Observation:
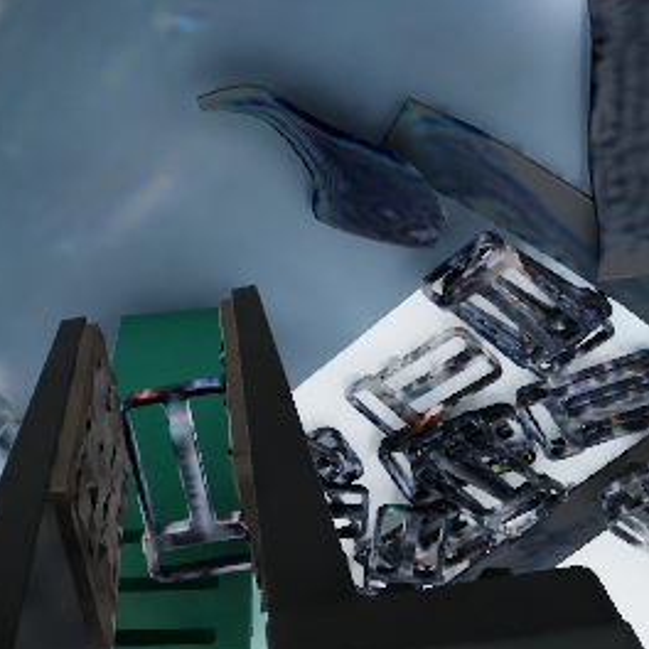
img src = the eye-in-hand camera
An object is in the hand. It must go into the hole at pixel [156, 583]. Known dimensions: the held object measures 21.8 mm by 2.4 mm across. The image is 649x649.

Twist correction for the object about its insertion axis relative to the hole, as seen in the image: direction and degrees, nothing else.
clockwise 9°

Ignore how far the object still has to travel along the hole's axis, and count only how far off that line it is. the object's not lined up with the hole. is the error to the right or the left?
to the right

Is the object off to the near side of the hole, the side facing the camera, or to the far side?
near

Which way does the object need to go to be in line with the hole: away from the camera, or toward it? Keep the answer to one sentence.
It needs to go away from the camera.

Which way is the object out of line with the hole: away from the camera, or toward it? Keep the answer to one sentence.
It is out of line toward the camera.

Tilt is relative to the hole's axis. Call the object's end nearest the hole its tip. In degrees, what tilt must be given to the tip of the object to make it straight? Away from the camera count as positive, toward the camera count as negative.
+13°

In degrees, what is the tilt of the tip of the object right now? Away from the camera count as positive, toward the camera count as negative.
-13°
